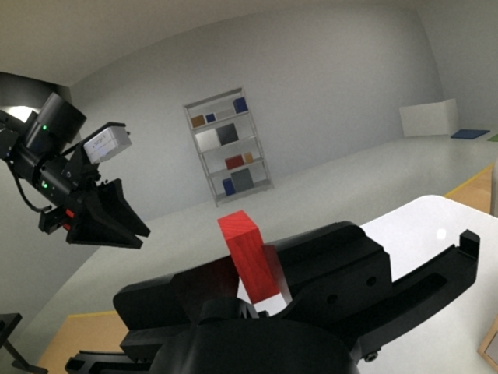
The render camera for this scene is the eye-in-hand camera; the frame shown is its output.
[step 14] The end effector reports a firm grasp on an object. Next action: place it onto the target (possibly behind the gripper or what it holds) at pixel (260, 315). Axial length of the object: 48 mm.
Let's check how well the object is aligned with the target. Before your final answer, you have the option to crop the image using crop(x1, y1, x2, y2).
crop(210, 220, 320, 330)
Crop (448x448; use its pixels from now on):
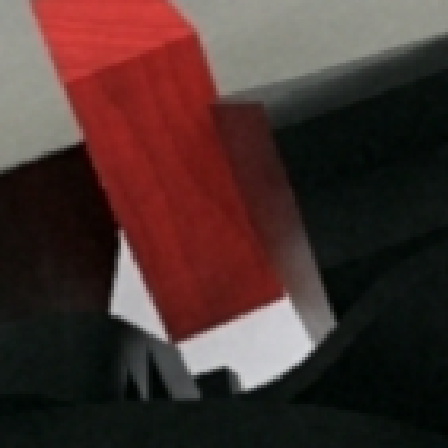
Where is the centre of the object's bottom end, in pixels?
(194, 258)
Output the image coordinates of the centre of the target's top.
(207, 386)
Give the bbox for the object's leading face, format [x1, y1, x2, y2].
[117, 185, 287, 347]
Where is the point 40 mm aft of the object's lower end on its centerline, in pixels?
(118, 58)
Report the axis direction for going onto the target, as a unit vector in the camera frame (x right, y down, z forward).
[0.30, 0.92, 0.24]
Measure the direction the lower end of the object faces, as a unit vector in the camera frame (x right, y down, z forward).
[0.30, 0.93, 0.21]
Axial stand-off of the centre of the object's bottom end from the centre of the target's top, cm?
3.13 cm
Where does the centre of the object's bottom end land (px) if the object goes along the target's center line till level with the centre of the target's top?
(240, 376)
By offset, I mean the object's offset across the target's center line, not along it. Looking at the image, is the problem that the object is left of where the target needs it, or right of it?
It's right of it.
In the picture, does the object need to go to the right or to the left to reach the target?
It needs to go to the left.
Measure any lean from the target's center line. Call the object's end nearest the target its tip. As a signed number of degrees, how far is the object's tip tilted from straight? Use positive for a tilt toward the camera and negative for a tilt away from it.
+1.6°
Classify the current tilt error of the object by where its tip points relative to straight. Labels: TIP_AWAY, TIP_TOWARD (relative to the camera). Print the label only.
TIP_TOWARD
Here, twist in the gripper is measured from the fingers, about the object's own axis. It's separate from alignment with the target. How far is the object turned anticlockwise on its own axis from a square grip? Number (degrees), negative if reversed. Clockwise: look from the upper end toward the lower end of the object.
12.3
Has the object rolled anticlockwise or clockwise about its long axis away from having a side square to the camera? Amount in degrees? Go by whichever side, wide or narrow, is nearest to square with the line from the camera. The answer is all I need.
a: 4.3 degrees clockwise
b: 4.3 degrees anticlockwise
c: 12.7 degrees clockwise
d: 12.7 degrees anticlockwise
b
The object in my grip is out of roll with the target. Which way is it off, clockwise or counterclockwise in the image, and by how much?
Counterclockwise, by 13.2°.
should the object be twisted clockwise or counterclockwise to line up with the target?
clockwise
